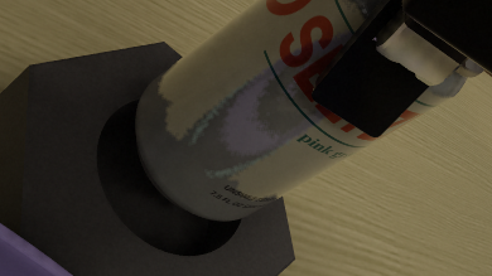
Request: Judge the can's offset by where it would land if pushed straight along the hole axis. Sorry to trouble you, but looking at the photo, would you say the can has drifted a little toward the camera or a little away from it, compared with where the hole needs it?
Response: away
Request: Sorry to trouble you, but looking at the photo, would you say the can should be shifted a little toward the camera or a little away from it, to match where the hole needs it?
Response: toward
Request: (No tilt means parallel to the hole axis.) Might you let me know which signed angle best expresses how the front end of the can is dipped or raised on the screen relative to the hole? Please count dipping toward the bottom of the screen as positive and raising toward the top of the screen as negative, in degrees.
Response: -2°
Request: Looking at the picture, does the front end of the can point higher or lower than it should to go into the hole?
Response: higher
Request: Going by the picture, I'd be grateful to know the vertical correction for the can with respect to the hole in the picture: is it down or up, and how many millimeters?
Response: Down, 2.3 mm
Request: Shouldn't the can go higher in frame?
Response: No
